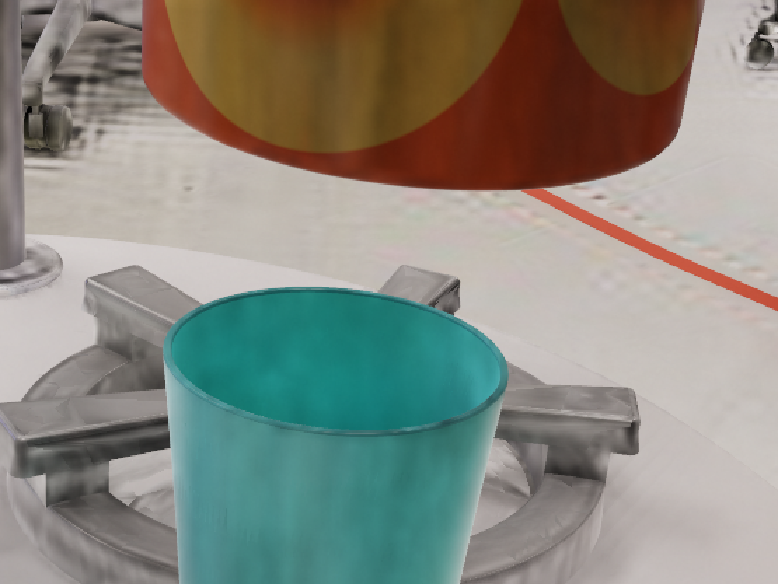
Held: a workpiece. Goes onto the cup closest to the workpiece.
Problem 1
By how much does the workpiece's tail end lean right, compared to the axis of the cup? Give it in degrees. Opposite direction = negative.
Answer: 0.2
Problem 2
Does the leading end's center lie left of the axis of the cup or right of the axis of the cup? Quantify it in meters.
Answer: right, 0.0066 m
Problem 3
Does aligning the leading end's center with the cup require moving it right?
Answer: no
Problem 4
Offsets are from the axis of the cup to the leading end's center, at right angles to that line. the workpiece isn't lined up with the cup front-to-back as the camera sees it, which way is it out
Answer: forward, toward the camera
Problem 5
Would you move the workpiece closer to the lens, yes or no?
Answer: No
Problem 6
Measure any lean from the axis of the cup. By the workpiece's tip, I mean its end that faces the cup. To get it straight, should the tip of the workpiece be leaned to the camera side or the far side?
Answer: Lean it 3.9° to the camera side.
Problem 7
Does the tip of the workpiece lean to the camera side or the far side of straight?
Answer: It leans to the far side, by 3.9°.
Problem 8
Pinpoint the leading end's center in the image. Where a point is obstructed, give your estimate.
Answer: (412, 92)
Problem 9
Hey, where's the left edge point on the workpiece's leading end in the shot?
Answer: (145, 65)
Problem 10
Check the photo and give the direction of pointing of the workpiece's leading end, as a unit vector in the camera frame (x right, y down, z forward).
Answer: [-0.10, 0.88, 0.47]
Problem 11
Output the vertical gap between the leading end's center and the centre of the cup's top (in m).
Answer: 0.0410 m
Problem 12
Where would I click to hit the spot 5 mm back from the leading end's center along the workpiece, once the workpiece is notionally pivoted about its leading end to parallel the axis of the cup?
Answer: (416, 51)
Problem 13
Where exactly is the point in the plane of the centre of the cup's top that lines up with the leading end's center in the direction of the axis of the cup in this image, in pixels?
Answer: (382, 391)
